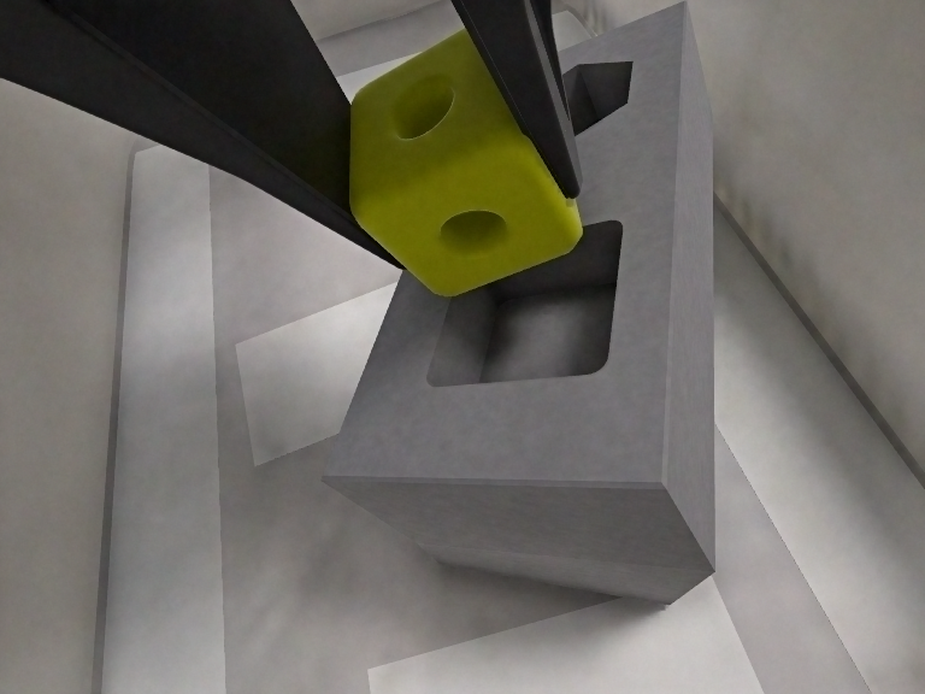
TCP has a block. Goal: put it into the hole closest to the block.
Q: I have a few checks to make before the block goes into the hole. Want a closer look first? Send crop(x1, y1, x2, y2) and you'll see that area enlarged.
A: crop(140, 0, 700, 560)
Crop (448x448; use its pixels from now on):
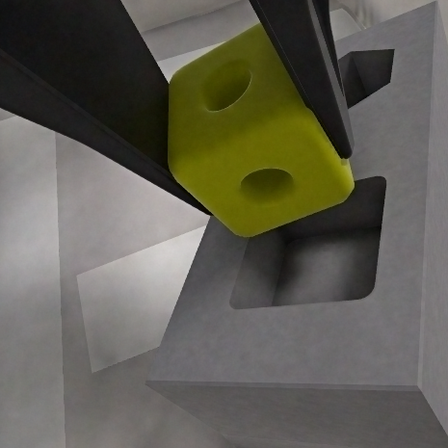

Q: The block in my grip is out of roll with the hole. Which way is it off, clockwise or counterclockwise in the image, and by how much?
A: Counterclockwise, by 14°.

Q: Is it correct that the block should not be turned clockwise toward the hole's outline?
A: No

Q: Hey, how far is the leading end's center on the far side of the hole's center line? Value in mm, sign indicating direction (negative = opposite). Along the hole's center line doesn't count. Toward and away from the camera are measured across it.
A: 20.9

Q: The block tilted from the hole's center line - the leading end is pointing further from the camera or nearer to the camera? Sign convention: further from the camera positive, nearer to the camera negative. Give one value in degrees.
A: 12

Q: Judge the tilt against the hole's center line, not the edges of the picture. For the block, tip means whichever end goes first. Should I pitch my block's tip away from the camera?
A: No.

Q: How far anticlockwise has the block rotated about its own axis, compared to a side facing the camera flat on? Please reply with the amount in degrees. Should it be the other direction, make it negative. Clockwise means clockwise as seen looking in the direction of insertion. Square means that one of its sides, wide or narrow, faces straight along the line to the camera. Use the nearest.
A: -21
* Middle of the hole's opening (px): [307, 241]
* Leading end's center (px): [289, 174]
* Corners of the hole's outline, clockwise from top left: [260, 202], [387, 173], [373, 298], [226, 310]
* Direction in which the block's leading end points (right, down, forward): [0.47, 0.39, 0.79]
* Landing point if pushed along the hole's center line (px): [298, 188]
